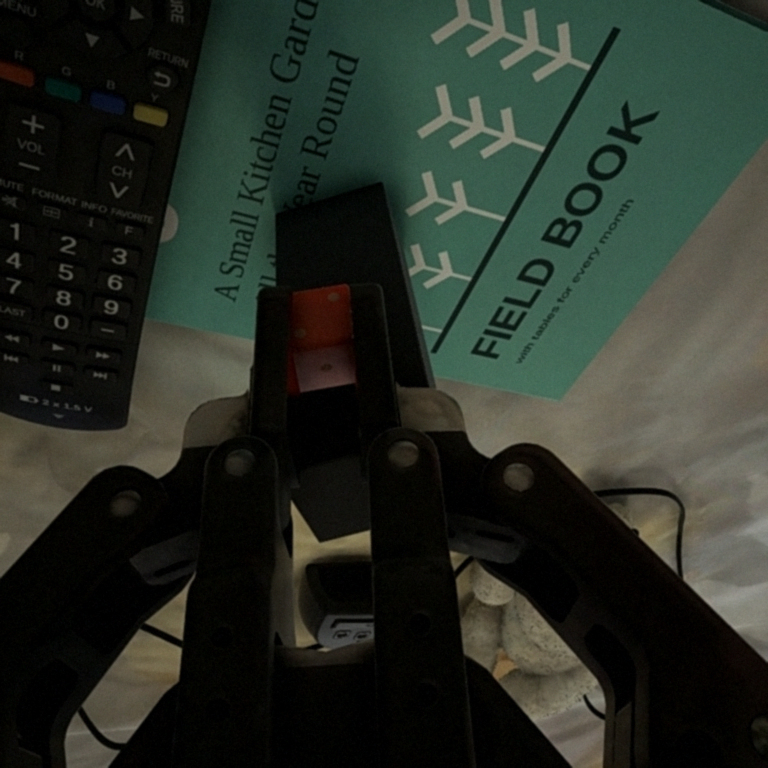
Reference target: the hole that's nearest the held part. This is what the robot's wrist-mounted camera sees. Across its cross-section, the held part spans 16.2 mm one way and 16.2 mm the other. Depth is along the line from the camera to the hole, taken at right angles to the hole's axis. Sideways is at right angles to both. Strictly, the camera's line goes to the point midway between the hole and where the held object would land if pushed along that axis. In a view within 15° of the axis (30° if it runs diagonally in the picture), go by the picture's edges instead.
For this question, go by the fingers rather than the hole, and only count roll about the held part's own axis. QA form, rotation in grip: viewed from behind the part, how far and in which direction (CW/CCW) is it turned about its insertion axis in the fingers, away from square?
8° CCW

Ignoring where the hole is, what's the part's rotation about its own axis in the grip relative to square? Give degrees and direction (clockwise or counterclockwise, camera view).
8° counterclockwise

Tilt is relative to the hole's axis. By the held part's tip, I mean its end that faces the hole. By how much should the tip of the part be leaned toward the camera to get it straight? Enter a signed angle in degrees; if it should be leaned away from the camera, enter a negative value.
12°

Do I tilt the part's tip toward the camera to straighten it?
Yes.

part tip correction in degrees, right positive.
11

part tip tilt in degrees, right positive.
-11

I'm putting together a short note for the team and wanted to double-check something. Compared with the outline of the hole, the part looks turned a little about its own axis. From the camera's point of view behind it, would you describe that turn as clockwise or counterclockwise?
Counterclockwise
